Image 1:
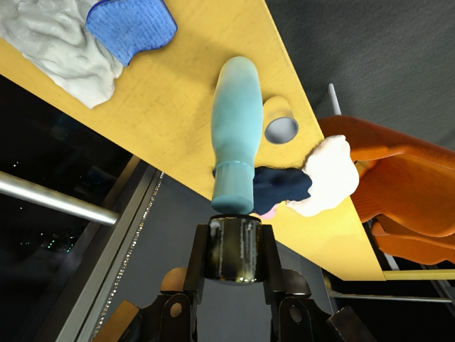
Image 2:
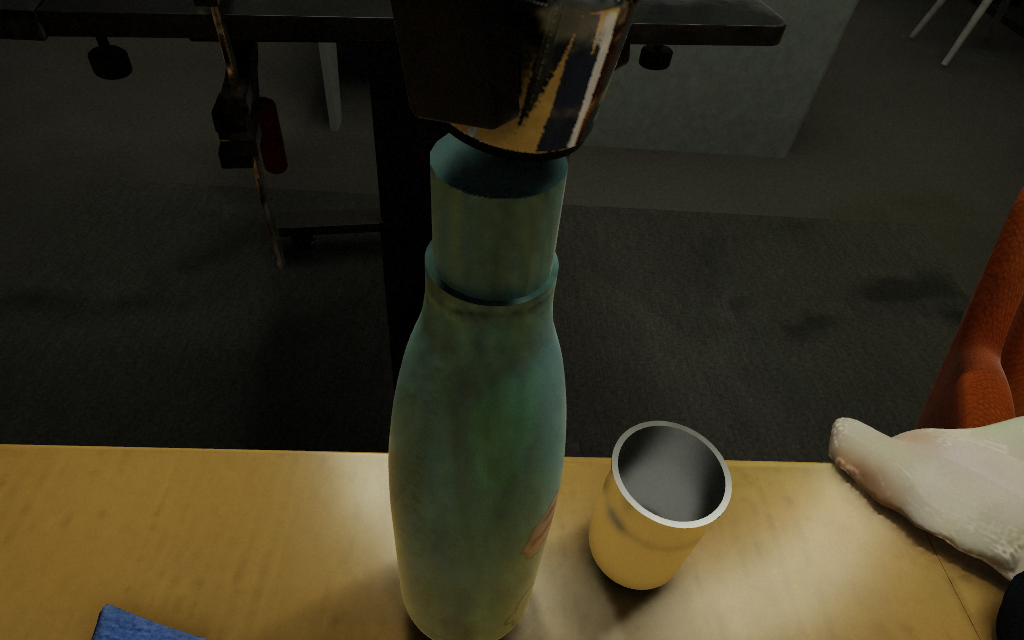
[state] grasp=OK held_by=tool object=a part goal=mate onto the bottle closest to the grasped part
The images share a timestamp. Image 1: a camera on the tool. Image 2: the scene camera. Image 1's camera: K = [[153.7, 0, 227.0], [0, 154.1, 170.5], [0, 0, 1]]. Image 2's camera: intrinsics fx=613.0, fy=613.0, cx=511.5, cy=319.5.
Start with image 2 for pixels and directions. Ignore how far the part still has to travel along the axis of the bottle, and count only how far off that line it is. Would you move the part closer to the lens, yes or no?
Yes
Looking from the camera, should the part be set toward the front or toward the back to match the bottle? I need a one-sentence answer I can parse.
It should be set toward the front.
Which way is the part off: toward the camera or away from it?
Away from the camera, 2 mm.
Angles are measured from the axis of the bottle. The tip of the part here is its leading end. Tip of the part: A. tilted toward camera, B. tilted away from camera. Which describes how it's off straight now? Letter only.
B
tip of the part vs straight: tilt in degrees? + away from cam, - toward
+5°
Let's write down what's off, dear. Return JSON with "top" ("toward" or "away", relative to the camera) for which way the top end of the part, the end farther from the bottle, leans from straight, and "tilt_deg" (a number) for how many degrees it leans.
{"top": "toward", "tilt_deg": 5}
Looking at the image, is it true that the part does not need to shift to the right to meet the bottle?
Yes
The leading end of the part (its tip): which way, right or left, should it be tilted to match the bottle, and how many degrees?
Right, 7°
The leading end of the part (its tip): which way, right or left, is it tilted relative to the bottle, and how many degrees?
Left, 7°
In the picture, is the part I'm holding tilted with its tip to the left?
Yes
